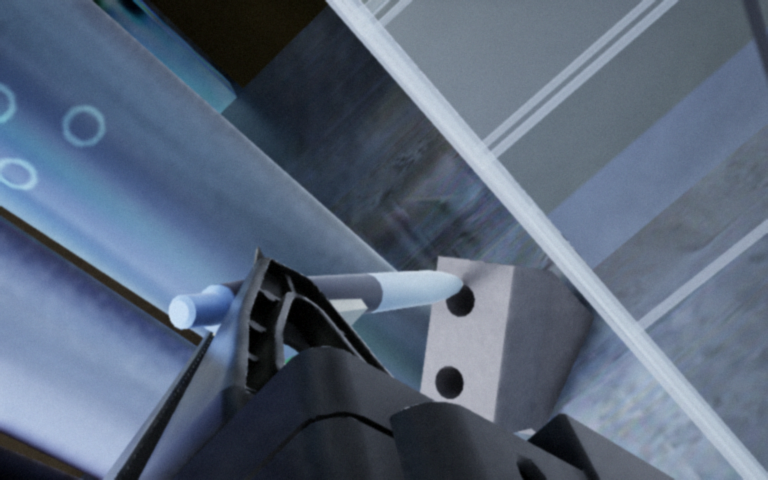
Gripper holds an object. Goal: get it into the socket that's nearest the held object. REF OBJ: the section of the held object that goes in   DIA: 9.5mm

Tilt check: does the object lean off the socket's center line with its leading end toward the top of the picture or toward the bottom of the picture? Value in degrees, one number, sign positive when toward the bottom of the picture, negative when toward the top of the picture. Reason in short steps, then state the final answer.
Leading end at (459, 284)
50 mm back along its center line: (400, 289)
If it were straight, that would be at (374, 276)
The difference has a component of 11.1 px toward the bottom of the picture
At about 3.46 px/mm, that's 11.1 / 3.46 = 3.2 mm
Its back end leans asin(3.2 / 50) = 4° that way, so its leading end points toward the top of the picture
Answer: -4

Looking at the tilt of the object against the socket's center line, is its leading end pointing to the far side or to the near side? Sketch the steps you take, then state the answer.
Leading end at (459, 284)
50 mm back along its center line: (400, 289)
If it were straight, that would be at (374, 276)
The difference has a component of 24.6 px to the near side
At about 2.83 px/mm, that's 24.6 / 2.83 = 8.7 mm
Its back end leans asin(8.7 / 50) = 10° that way, so its leading end points to the far side
Answer: far side

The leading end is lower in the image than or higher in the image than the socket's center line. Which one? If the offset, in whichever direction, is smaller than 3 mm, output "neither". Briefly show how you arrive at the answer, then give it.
Leading end at (459, 284), socket at (460, 300)
Gap along the axis ≈ 1.0 mm
Pushed straight in, it lands at (461, 284)
Its miss has a component of 16.4 px toward the top of the picture
Scale that way ≈ 2.9 px/mm
Offset = 16.4 / 2.9 = 5.7 mm
Answer: higher
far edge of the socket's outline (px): (445, 299)
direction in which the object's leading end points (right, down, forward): [0.43, 0.02, 0.90]
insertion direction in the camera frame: [0.57, 0.09, 0.81]
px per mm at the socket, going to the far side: 2.5
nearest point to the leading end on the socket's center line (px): (458, 300)
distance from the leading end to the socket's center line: 5.6 mm
